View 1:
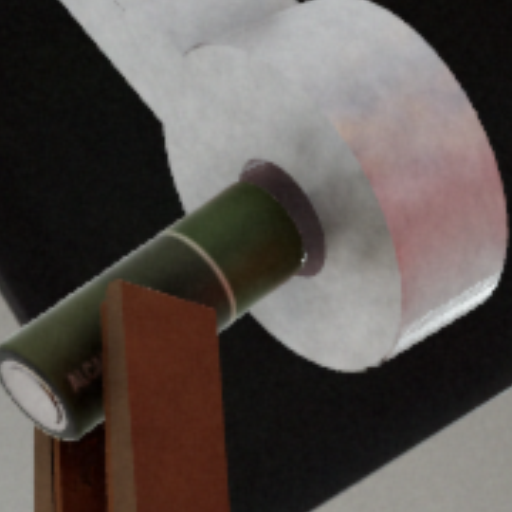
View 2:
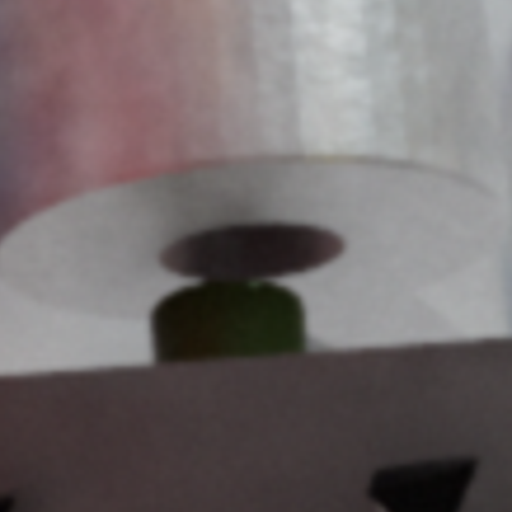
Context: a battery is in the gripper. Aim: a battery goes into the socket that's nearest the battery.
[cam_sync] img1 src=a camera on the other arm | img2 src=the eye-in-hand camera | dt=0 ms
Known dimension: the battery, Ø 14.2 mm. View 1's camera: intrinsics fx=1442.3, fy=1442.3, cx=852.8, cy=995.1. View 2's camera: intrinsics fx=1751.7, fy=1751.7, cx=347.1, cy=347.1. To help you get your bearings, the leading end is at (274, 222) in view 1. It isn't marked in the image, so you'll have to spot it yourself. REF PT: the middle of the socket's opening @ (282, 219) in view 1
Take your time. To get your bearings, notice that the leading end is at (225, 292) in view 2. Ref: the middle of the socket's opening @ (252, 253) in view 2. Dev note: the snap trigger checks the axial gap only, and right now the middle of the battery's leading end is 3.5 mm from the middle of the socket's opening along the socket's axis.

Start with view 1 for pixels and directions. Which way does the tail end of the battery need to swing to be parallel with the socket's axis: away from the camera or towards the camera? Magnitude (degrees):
0°
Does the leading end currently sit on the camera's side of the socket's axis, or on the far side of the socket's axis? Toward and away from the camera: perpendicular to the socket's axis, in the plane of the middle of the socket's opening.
Camera's side
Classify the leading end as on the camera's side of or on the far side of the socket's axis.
Camera's side
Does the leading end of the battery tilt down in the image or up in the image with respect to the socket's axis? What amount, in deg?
6° up
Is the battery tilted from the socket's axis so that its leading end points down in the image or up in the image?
Up
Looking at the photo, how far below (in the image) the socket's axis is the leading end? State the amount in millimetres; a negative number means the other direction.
-0.1
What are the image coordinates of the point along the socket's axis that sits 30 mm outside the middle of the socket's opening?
(131, 294)
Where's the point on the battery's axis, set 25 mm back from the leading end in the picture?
(161, 304)
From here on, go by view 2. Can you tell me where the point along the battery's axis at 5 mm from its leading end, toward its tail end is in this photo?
(229, 342)
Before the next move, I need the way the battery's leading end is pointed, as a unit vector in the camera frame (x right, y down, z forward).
[-0.10, -0.93, 0.35]
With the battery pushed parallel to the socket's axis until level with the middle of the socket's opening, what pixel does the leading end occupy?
(222, 256)
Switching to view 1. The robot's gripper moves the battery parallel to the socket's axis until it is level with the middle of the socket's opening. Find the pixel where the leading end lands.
(291, 214)
